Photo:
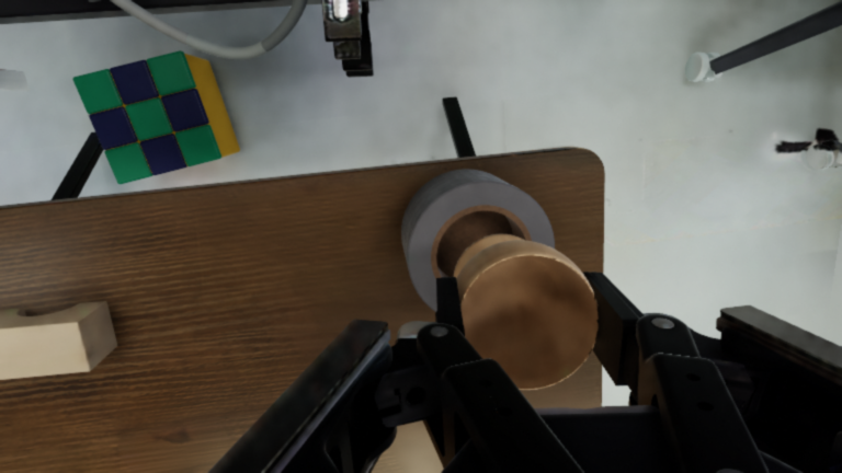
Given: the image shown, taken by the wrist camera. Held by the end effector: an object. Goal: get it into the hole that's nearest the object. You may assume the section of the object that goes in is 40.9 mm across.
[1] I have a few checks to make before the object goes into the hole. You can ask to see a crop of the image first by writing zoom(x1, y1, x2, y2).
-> zoom(370, 160, 590, 380)
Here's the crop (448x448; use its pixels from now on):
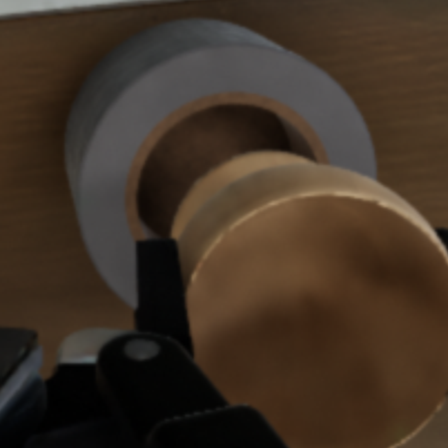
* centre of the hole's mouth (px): (229, 195)
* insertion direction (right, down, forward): [-0.10, -0.26, 0.96]
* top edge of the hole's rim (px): (232, 103)
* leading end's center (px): (265, 244)
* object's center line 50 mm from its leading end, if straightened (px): (345, 349)
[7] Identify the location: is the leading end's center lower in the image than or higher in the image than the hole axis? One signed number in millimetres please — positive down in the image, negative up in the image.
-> 0
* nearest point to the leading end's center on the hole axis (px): (266, 243)
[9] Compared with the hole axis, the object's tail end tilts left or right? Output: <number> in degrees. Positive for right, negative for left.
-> -6.5
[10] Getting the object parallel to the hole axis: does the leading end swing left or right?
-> left
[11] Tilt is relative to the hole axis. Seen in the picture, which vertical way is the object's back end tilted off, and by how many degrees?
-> Up, 6.5°
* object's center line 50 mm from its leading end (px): (312, 317)
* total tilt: 9.3°
